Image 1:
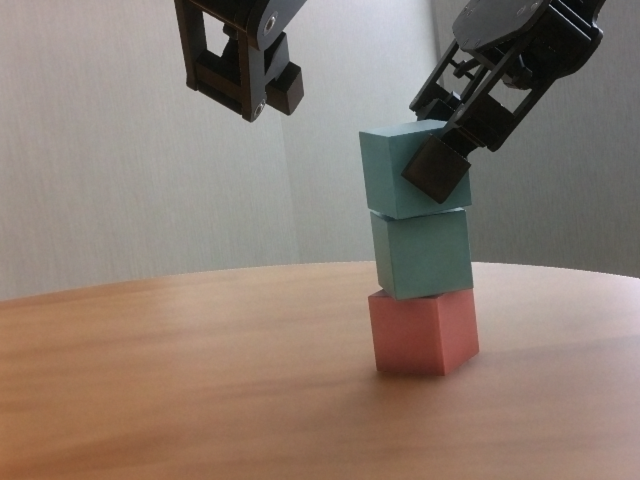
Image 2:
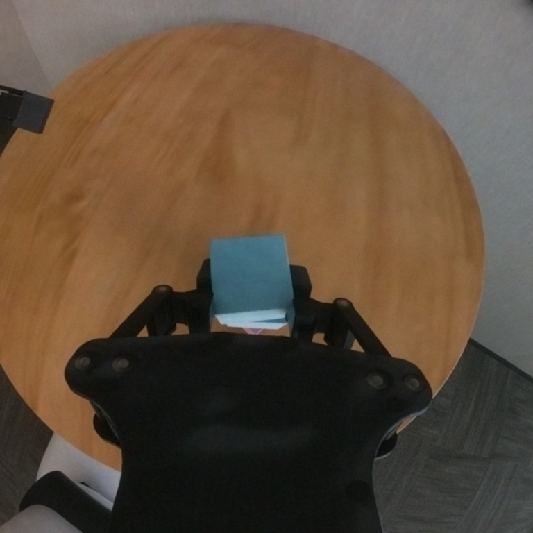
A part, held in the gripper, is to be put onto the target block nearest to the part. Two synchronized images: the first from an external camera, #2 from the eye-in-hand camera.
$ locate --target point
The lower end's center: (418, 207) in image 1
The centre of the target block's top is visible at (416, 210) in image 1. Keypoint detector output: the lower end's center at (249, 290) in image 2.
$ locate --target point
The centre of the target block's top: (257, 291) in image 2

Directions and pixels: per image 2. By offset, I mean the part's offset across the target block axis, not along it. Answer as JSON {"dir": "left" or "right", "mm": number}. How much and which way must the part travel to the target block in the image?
{"dir": "right", "mm": 4}
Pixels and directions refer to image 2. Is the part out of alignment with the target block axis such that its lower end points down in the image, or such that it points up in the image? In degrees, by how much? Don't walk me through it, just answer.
0°
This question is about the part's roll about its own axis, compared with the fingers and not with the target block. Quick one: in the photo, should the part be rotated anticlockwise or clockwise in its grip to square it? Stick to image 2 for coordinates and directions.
It should be rotated clockwise in its grip.
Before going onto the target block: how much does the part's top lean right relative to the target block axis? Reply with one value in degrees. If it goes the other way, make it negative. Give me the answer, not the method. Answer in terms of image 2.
-2
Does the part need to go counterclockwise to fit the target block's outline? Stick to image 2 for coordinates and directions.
No
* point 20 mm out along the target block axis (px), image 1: (410, 157)
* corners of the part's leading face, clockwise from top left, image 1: (367, 208), (438, 195), (473, 205), (397, 220)
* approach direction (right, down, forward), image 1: [0.13, 0.98, 0.18]
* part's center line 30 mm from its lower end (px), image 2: (250, 272)
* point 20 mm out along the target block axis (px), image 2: (261, 281)
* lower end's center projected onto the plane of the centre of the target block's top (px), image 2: (249, 291)
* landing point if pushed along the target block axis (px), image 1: (419, 211)
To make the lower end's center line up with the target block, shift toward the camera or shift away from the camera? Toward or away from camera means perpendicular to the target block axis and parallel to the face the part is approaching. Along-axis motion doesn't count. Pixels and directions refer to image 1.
away
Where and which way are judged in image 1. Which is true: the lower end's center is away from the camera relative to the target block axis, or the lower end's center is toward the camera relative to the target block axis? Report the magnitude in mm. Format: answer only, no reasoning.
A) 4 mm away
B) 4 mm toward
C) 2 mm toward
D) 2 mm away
B
